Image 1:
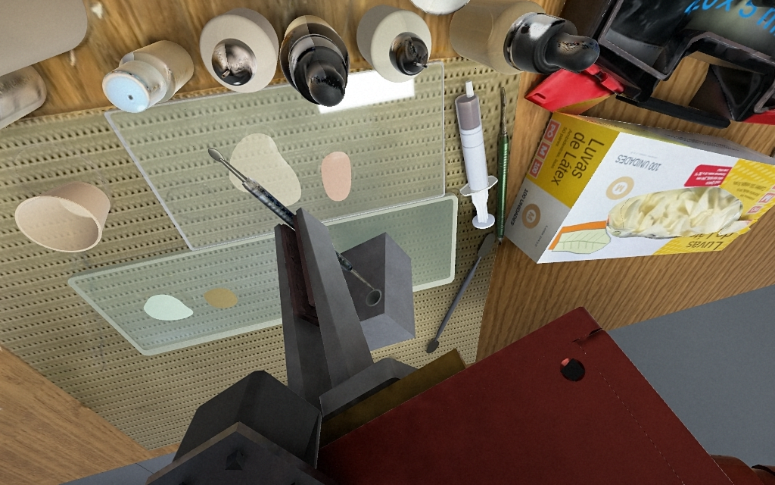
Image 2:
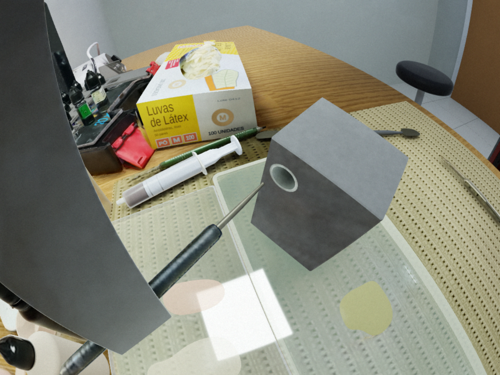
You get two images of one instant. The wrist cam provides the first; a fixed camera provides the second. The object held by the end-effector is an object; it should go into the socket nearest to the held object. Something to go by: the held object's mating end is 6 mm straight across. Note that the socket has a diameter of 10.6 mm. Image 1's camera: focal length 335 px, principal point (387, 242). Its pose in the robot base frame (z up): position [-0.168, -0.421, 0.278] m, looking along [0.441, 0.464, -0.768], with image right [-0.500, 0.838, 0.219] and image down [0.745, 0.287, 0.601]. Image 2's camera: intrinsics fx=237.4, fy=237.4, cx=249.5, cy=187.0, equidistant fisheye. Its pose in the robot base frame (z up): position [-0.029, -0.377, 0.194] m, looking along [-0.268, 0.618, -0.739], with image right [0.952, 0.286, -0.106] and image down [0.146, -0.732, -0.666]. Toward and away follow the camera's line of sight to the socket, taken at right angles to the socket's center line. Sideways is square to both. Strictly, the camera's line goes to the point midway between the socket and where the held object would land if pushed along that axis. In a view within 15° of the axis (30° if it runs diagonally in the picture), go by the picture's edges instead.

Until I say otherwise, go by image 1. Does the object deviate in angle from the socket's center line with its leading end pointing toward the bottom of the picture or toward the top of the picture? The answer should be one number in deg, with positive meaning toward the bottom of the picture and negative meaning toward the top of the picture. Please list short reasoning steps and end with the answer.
Leading end at (374, 289)
50 mm back along its center line: (320, 244)
If it were straight, that would be at (321, 244)
The difference has a component of 0.4 px toward the top of the picture
At about 1.84 px/mm, that's 0.4 / 1.84 = 0.2 mm
Its back end leans asin(0.2 / 50) = 0° that way
Answer: 0
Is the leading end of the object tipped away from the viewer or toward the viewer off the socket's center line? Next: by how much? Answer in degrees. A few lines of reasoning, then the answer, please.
Leading end at (374, 289)
50 mm back along its center line: (320, 244)
If it were straight, that would be at (321, 244)
The difference has a component of 0.7 px away from the viewer
At about 0.9 px/mm, that's 0.7 / 0.9 = 0.8 mm
Its back end leans asin(0.8 / 50) = 1° that way, so its leading end points toward the viewer
Answer: toward, 1°
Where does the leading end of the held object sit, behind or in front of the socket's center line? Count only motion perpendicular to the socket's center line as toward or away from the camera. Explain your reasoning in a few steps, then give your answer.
Image 1: leading end at (374, 289), socket at (373, 297)
Image 2: leading end at (264, 182), socket at (283, 178)
Let g be the gap along the axis, d the offset away from image 1's camera, and s the offset downward in image 1
s ≈ -4.4 mm
In image 1 it looks 3.1 mm out along the axis: 0.75 g + 0.67 d + 0.01 s = 3.1
In image 2 it looks -3.8 mm across the axis (down is positive): 0.82 d + 0.57 s = -3.8
Solving: g = 5.6 mm, d = -1.6 mm
Answer: in front
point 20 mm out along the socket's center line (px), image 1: (354, 282)
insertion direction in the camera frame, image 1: [0.56, 0.57, 0.60]
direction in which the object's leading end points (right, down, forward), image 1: [0.56, 0.58, 0.59]
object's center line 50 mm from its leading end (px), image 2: (161, 282)
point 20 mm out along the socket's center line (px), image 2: (247, 213)
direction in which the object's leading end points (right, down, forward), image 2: [0.65, -0.62, 0.44]
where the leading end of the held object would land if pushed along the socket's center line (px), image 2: (273, 173)
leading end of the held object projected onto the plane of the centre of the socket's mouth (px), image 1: (379, 293)
